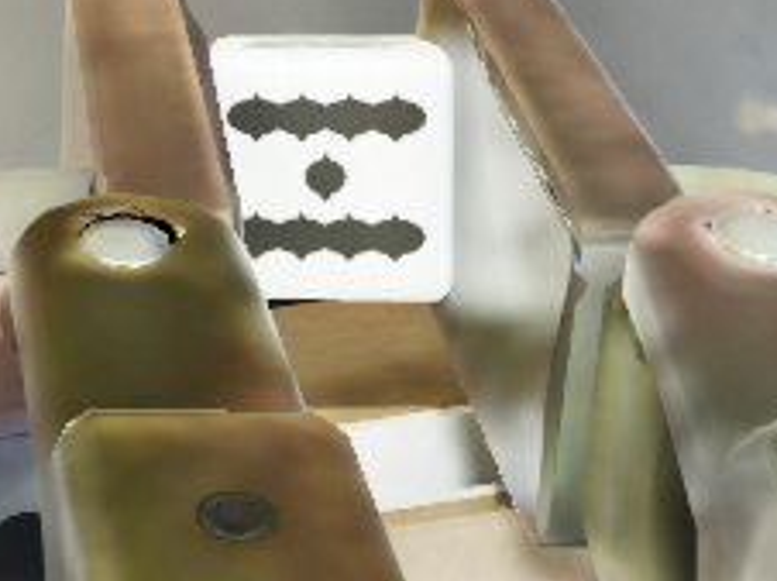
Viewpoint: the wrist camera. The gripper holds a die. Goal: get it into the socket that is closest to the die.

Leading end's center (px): (324, 282)
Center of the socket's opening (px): (416, 456)
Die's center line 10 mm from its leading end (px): (323, 130)
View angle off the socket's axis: 75°
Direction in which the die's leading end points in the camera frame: [0.01, 1.00, 0.02]
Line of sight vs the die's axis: 81°
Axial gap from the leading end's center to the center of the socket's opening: 12.3 mm
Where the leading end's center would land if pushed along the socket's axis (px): (353, 465)
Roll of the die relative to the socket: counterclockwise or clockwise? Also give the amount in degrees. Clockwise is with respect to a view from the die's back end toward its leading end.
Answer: 9° clockwise
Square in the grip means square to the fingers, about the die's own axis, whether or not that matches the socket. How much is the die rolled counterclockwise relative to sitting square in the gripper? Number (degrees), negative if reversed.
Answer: -10
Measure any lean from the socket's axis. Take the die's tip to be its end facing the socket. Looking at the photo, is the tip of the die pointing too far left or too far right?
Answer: It's pointing too far left.
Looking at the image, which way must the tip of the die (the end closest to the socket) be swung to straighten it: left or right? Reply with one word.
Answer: right
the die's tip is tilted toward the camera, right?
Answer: yes
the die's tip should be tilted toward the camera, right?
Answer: no
